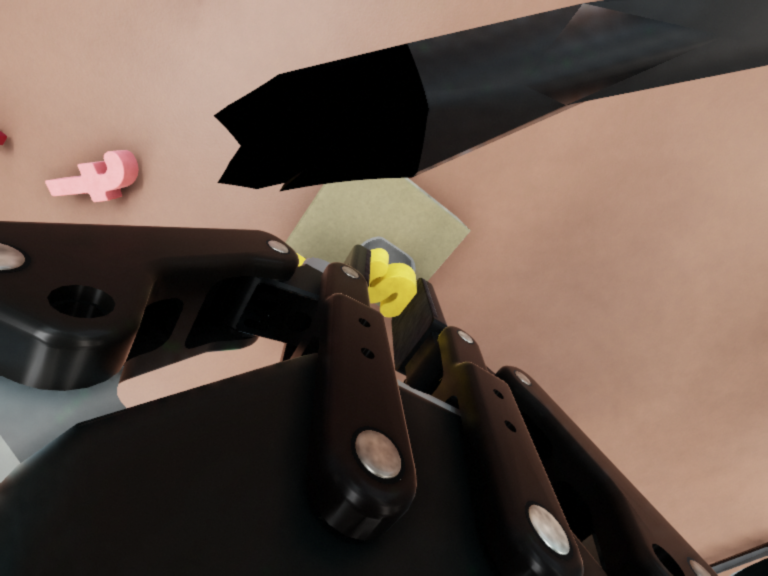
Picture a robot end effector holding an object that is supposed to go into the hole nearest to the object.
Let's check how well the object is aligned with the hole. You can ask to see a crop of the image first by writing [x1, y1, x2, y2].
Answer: [290, 210, 410, 330]
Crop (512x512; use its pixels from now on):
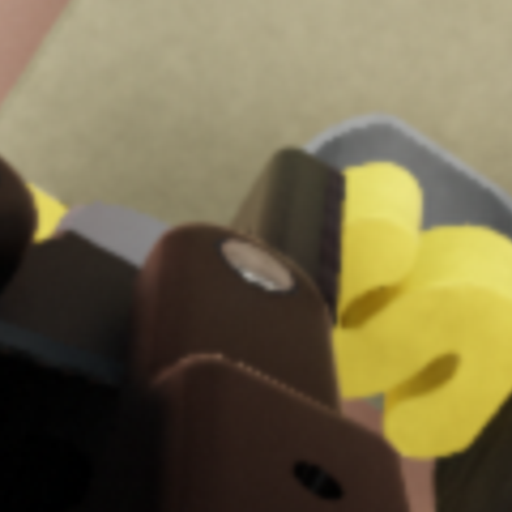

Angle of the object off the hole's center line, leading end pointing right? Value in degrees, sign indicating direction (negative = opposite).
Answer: 5

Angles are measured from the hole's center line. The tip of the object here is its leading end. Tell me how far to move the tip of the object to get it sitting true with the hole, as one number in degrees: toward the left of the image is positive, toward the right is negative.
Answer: 5°

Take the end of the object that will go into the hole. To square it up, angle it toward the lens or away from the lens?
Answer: Away from the lens

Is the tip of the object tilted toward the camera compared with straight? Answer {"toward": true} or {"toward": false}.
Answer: {"toward": true}

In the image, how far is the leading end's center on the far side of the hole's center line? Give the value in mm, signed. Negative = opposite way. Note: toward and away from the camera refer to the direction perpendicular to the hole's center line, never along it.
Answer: -2.7

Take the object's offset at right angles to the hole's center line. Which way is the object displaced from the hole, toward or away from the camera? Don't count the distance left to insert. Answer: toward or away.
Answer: toward

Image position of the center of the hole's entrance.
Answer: (399,246)

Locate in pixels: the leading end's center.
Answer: (403,283)

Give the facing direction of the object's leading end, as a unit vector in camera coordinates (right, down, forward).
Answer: [0.04, -0.52, 0.85]

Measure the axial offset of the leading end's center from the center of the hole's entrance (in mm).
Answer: 16.2 mm

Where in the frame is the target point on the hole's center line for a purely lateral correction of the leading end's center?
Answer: (406,309)

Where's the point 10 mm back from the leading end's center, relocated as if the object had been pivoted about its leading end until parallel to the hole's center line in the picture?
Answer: (408,327)

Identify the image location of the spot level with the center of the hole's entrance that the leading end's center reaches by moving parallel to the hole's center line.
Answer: (396,223)

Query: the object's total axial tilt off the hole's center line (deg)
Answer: 8°
